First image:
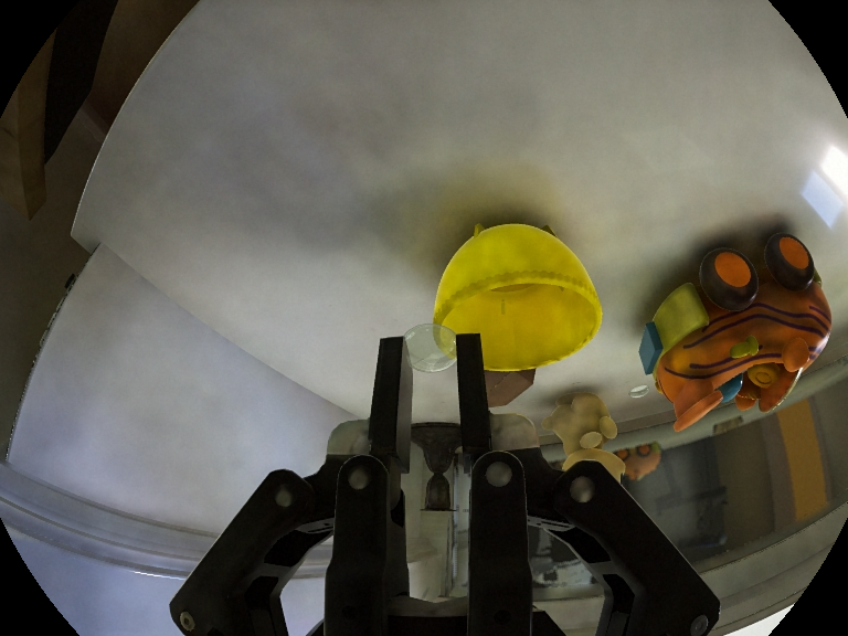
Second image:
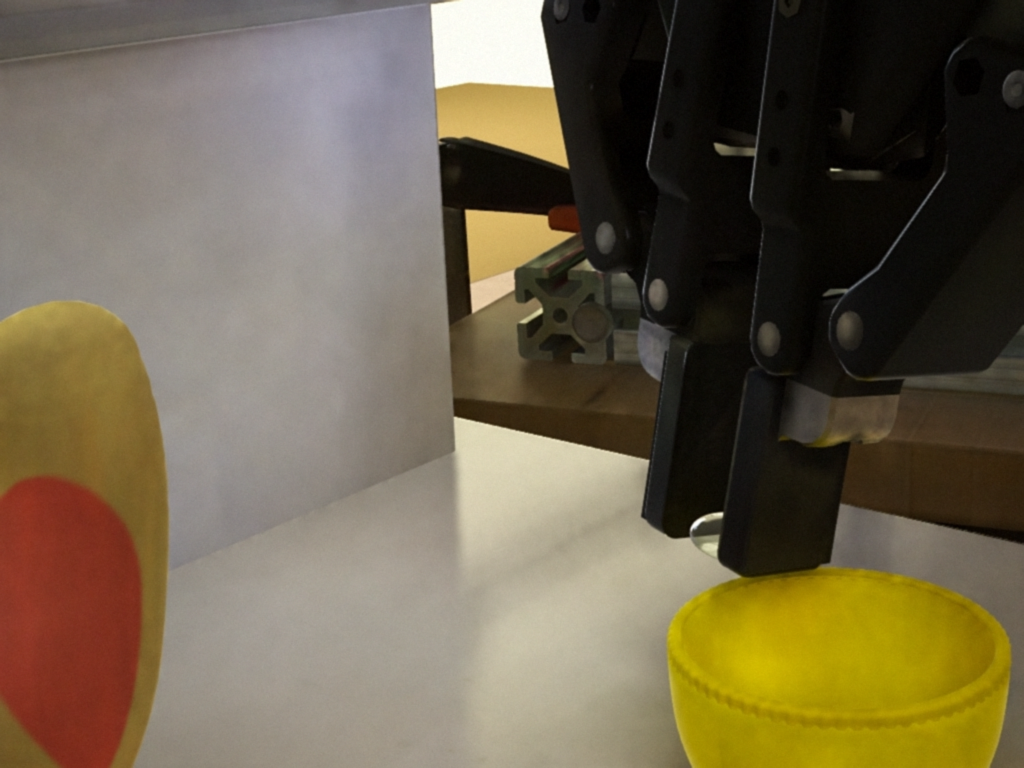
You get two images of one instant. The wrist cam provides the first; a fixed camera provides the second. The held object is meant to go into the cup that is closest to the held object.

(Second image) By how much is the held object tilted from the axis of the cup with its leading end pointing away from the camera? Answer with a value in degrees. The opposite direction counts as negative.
-8.5

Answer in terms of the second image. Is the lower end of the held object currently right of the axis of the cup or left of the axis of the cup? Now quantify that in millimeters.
Left, 17.2 mm

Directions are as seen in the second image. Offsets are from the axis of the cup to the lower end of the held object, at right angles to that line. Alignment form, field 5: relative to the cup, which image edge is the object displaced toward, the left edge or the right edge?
Left edge

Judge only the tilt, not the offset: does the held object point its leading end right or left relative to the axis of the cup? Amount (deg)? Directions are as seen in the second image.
Left, 13.7 deg

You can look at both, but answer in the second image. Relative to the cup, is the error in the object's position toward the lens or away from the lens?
Away from the lens
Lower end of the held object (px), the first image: [430, 343]
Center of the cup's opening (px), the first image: [519, 335]
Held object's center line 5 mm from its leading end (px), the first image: [430, 354]
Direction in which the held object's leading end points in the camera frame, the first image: [0.03, -0.64, 0.77]
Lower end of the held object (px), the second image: [739, 555]
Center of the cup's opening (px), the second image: [835, 633]
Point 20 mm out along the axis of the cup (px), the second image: [837, 525]
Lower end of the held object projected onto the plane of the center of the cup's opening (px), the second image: [739, 574]
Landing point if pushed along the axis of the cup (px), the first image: [431, 333]
